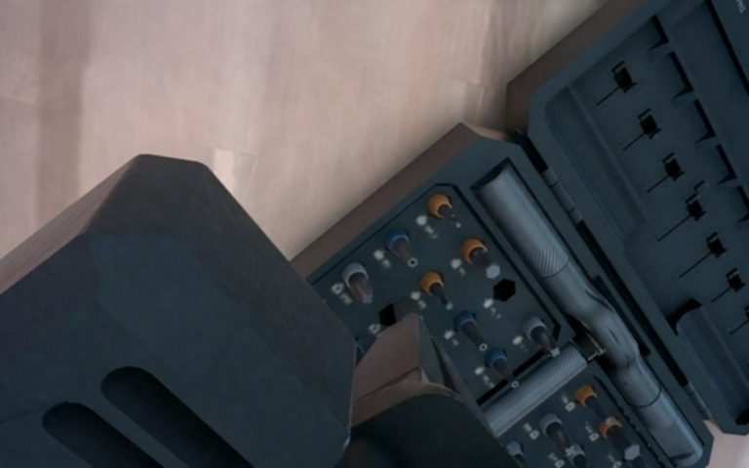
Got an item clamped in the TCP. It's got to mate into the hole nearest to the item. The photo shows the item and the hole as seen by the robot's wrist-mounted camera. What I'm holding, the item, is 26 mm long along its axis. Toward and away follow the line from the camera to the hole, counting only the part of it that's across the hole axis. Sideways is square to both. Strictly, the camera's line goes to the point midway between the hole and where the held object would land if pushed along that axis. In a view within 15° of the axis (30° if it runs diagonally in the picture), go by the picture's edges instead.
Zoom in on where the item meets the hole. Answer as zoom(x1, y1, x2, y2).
zoom(330, 210, 450, 330)
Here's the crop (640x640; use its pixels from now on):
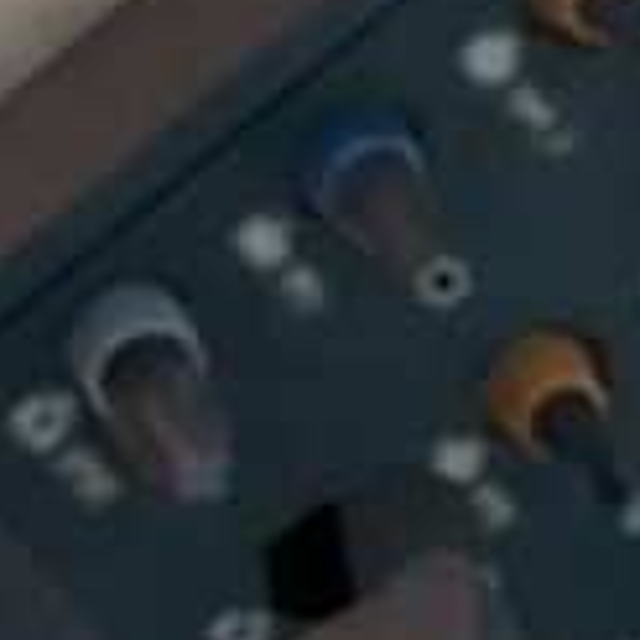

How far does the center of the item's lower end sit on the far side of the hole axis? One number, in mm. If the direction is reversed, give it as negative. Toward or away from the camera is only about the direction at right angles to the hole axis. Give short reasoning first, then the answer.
Leading end at (401, 514), hole at (330, 564)
Gap along the axis ≈ 10.8 mm
Pushed straight in, it lands at (342, 420)
Its miss has a component of 117.1 px towards the camera
Scale that way ≈ 15.87 px/mm
Offset = 117.1 / 15.87 = 7.4 mm
Answer: -7.4
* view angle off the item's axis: 33°
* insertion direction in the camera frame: [-0.26, -0.38, 0.89]
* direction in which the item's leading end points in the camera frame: [-0.15, -0.42, 0.89]
